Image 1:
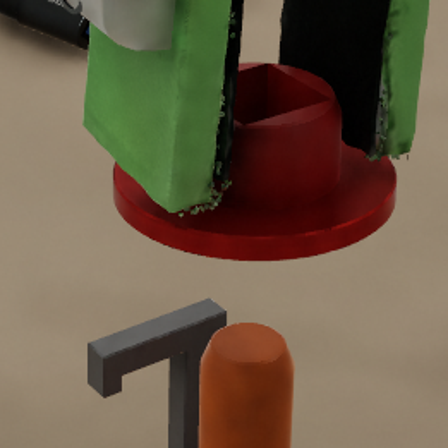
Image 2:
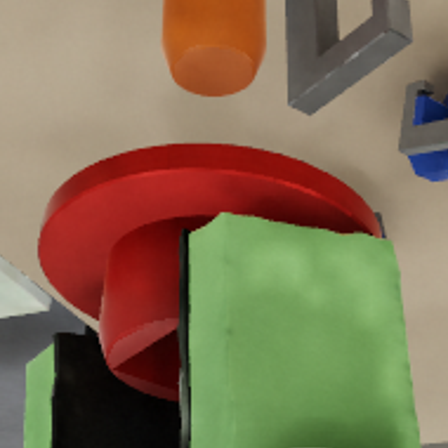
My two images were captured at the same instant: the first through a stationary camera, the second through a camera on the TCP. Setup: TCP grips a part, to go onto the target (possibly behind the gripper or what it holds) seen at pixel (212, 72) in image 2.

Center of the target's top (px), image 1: (248, 341)
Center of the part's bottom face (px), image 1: (254, 197)
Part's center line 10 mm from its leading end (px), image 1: (255, 132)
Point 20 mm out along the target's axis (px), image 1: (251, 226)
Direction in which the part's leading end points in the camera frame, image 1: [-0.02, 0.85, 0.52]
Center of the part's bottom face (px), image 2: (212, 243)
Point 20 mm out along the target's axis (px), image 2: (210, 205)
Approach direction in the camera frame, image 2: [0.00, -0.87, 0.49]
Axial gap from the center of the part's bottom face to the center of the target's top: 25 mm
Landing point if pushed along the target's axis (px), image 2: (215, 73)
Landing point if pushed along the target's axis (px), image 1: (249, 343)
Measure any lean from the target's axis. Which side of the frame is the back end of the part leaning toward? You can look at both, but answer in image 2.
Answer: Left
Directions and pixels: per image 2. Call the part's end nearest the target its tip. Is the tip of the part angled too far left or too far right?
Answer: Too far right
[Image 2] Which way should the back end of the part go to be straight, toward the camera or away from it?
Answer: Away from the camera, by 4°.
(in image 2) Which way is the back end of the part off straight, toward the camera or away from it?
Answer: Toward the camera, by 4°.
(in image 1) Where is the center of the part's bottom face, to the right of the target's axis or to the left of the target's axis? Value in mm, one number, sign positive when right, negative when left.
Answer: 0
